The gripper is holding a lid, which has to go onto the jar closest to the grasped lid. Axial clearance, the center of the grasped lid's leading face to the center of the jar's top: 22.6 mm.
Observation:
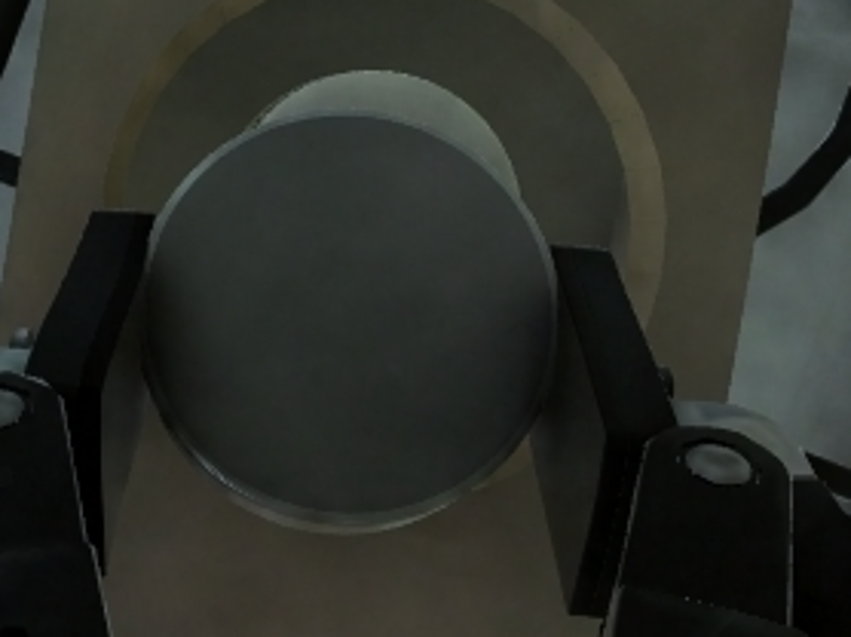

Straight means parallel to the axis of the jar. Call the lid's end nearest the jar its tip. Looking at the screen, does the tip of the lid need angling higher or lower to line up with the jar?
Higher
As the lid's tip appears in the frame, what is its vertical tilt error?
Tip tilted down
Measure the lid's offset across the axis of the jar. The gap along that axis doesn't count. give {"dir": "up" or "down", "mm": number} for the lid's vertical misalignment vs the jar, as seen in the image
{"dir": "down", "mm": 13.0}
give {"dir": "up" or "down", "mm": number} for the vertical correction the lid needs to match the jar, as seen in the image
{"dir": "up", "mm": 13.0}
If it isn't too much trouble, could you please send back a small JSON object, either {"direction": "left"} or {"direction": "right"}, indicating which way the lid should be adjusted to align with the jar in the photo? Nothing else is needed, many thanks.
{"direction": "right"}
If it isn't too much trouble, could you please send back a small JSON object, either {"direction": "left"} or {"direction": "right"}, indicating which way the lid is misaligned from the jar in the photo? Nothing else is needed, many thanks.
{"direction": "left"}
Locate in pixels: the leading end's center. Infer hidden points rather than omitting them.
[340, 333]
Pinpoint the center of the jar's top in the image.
[375, 221]
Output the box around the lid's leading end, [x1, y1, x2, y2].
[142, 148, 535, 534]
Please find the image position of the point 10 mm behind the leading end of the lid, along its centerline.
[347, 313]
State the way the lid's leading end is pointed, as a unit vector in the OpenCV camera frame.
[-0.05, 0.27, 0.96]
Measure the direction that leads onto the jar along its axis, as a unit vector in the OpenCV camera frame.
[-0.05, -0.02, 1.00]
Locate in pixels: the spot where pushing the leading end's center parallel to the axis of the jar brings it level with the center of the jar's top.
[328, 321]
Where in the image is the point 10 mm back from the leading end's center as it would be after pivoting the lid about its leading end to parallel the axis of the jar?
[347, 340]
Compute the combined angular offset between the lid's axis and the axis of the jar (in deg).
16.7 degrees
